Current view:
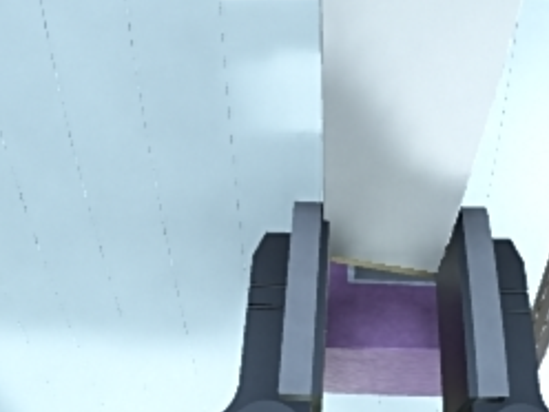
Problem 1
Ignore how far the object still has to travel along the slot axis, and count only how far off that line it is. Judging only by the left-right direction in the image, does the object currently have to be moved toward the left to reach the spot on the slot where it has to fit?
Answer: No

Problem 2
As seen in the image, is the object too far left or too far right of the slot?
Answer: Too far left

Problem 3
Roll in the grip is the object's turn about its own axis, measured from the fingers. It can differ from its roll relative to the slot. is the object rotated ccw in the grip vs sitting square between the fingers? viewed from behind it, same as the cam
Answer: no

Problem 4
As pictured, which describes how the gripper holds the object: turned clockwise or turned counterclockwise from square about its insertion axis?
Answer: It's held turned clockwise from square.

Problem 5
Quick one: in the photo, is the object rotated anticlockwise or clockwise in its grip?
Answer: It's rotated clockwise in its grip.

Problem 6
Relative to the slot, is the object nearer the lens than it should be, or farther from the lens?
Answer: Nearer

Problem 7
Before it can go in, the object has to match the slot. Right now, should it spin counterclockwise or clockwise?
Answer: counterclockwise
